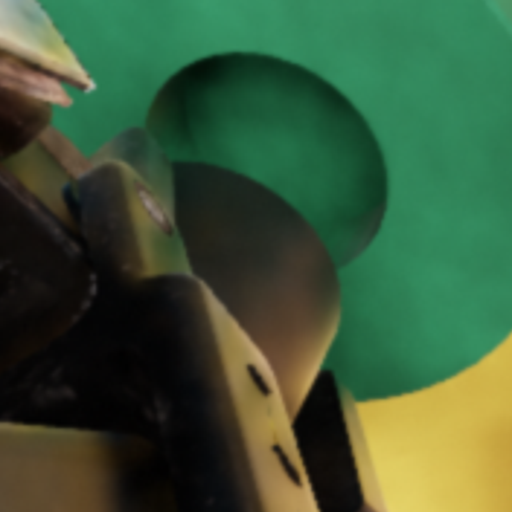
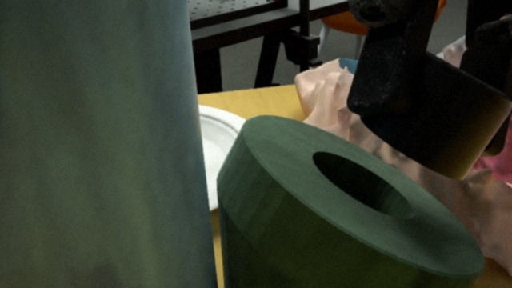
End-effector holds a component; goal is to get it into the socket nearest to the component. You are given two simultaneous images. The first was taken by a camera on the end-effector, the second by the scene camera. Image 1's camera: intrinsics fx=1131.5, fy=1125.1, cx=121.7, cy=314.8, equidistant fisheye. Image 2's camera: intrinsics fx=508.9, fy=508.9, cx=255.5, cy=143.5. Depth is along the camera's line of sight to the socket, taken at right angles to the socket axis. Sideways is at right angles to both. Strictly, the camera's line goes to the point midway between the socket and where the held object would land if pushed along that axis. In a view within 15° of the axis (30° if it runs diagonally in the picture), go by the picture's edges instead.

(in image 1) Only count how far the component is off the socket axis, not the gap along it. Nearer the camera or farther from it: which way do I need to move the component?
Nearer the camera.
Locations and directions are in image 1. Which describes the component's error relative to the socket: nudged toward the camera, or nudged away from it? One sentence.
It's nudged away from the camera.
